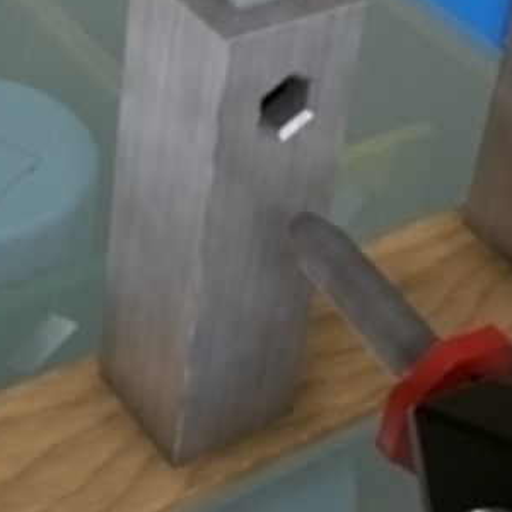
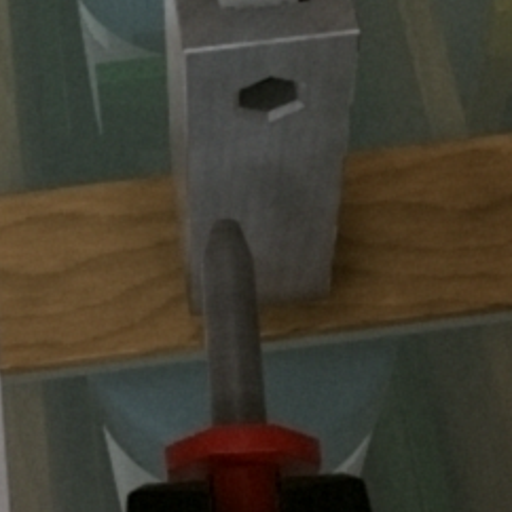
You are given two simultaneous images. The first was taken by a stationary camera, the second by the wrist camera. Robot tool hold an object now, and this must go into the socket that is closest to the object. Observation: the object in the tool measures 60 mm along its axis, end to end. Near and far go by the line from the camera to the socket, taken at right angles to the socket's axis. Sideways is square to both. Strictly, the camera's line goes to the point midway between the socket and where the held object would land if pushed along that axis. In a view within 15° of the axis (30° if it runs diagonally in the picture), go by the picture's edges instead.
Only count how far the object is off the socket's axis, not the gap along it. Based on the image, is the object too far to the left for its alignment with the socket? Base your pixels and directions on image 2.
Yes
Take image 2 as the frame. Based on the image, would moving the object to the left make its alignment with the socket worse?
Yes
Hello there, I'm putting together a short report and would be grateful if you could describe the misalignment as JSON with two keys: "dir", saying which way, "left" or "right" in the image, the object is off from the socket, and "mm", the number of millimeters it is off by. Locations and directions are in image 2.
{"dir": "left", "mm": 7.6}
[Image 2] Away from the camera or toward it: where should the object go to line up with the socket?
Toward it
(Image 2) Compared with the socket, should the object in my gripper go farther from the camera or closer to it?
It should go closer to the camera.
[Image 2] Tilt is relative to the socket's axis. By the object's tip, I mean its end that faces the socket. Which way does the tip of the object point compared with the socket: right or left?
Right
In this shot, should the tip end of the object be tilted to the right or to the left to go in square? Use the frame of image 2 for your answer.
It should be tilted to the left.
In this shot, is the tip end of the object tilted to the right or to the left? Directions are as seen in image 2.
It's tilted to the right.
